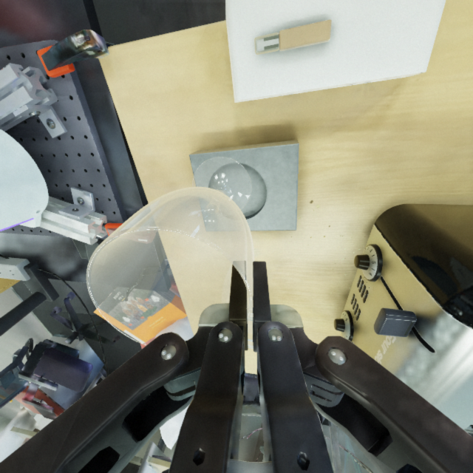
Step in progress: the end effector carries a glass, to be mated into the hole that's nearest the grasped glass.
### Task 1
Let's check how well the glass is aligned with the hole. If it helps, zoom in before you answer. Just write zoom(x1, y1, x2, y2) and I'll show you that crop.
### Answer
zoom(0, 100, 290, 390)
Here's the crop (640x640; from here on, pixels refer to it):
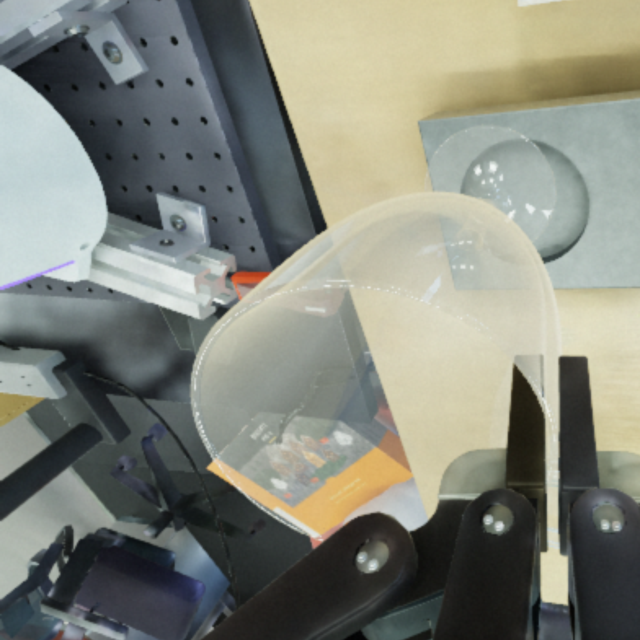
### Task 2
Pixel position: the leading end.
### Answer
(490, 194)
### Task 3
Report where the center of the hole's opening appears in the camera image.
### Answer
(523, 206)
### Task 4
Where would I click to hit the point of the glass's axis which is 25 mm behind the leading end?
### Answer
(484, 205)
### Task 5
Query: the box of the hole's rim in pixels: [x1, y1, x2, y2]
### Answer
[460, 139, 589, 265]
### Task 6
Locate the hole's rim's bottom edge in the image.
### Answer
(523, 265)
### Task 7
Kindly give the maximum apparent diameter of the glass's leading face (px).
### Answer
133
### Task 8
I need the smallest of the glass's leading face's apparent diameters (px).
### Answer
127
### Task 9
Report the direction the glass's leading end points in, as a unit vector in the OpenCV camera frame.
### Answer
[0.06, -0.47, 0.88]
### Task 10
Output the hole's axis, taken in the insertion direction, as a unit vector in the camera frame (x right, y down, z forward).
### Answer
[0.18, -0.51, 0.84]
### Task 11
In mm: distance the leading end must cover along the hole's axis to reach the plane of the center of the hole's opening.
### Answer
Can't tell exactly from this far: probably 0 to 28 mm. A closer look would settle it.
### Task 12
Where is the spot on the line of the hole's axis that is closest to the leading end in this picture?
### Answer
(521, 211)
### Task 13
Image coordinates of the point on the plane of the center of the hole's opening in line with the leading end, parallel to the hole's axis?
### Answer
(493, 190)
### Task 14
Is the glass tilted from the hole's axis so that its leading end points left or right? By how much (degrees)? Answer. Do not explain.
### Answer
7° left
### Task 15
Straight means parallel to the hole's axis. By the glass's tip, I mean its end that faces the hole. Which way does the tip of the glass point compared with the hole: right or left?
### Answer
Left
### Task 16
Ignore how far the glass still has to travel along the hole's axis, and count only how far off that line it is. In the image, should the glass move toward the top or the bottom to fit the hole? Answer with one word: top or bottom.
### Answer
bottom
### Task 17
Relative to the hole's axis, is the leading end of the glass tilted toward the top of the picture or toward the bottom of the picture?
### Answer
down
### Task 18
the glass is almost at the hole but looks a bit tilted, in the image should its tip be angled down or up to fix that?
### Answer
its tip should be angled up.
